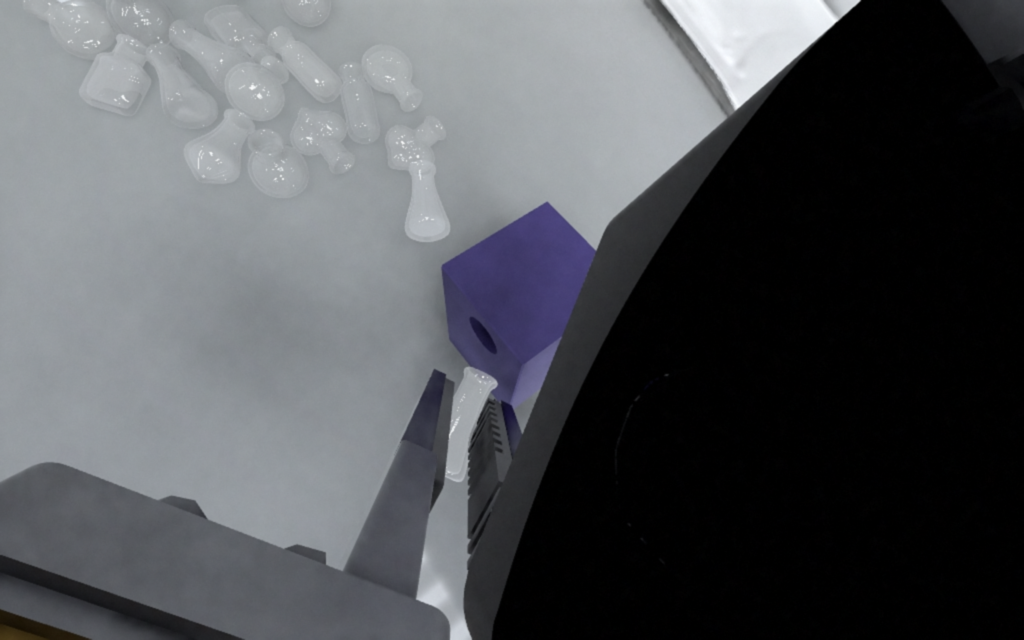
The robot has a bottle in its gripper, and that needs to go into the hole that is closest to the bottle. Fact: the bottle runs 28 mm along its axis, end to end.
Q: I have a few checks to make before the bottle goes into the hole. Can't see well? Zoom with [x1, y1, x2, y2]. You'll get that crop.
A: [380, 290, 550, 460]
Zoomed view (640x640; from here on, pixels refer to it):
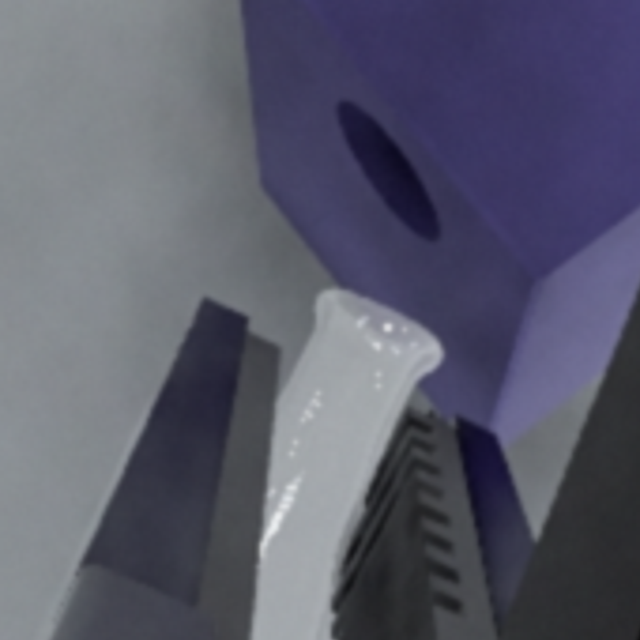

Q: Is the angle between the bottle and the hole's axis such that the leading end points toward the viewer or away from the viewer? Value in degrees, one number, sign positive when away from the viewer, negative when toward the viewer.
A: +5

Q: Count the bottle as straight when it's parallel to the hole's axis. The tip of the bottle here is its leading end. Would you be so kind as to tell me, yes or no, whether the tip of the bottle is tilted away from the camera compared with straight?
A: Yes

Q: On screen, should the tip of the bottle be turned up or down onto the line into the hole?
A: down

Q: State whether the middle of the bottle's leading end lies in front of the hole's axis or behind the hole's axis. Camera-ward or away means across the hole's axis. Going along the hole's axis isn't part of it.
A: behind

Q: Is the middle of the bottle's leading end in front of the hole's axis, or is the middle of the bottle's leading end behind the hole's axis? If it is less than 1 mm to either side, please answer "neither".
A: behind

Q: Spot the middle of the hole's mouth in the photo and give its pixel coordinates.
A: (387, 171)

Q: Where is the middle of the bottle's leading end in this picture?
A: (384, 319)

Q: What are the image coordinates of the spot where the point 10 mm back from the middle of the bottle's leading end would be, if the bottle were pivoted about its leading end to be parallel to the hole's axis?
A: (274, 399)

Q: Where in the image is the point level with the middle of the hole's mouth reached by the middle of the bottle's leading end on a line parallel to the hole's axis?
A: (432, 284)

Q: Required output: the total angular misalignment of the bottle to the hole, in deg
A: 27
